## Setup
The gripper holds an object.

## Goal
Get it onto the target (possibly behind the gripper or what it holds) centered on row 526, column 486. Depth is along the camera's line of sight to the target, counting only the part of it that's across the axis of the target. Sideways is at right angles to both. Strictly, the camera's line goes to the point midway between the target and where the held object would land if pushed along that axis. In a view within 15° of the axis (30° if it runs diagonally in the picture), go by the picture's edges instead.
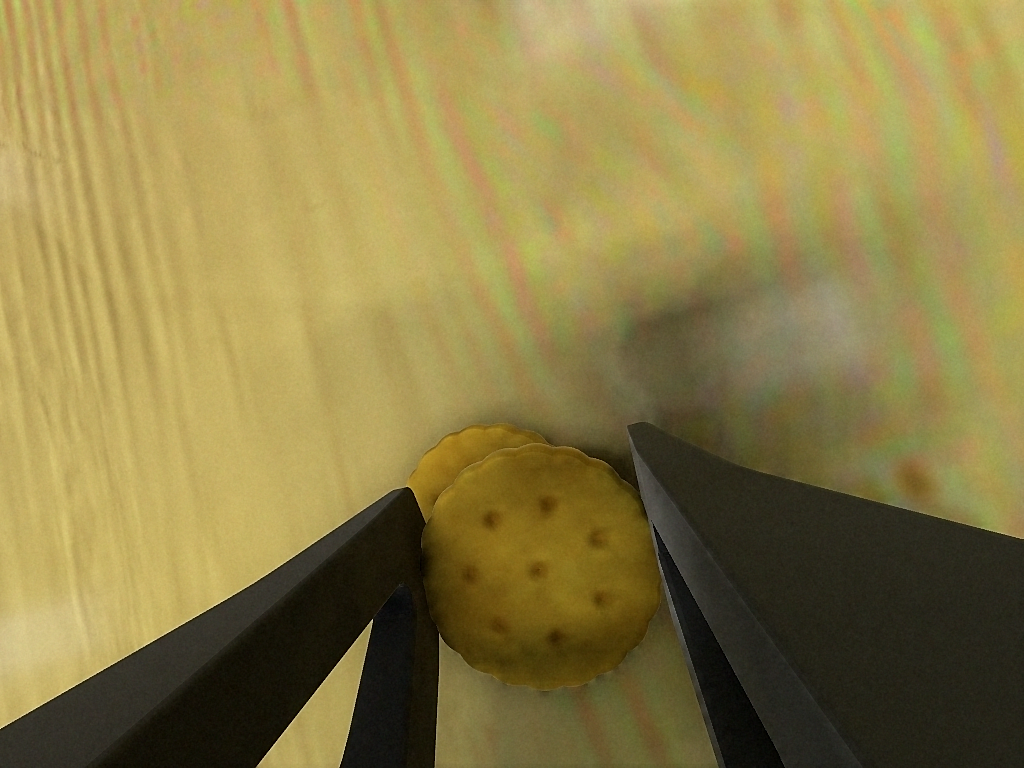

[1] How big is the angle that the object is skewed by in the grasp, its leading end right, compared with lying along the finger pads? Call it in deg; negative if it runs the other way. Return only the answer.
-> -2

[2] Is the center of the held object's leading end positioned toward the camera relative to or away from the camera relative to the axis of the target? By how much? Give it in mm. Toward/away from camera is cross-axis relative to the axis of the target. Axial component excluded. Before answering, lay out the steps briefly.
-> Leading end at (540, 559), target at (486, 526)
Gap along the axis ≈ 9.6 mm
Pushed straight on, it lands at (558, 546)
Its miss has a component of 53.6 px toward the camera
Scale that way ≈ 5.69 px/mm
Offset = 53.6 / 5.69 = 9.4 mm
Final answer: 9.4 mm toward

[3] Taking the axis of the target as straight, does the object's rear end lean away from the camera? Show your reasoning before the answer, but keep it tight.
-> Leading end at (540, 559)
10 mm back along its center line: (537, 581)
If it were straight, that would be at (518, 575)
The difference has a component of 12.2 px toward the camera
At about 7.02 px/mm, that's 12.2 / 7.02 = 1.7 mm
Its rear end leans asin(1.7 / 10) = 10° that way, so its leading end points away from the camera
Final answer: No

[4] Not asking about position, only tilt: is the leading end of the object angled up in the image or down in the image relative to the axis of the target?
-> Up
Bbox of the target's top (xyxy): [398, 425, 585, 627]
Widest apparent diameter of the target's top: 204 px
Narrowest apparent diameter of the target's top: 187 px
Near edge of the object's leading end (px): (641, 497)
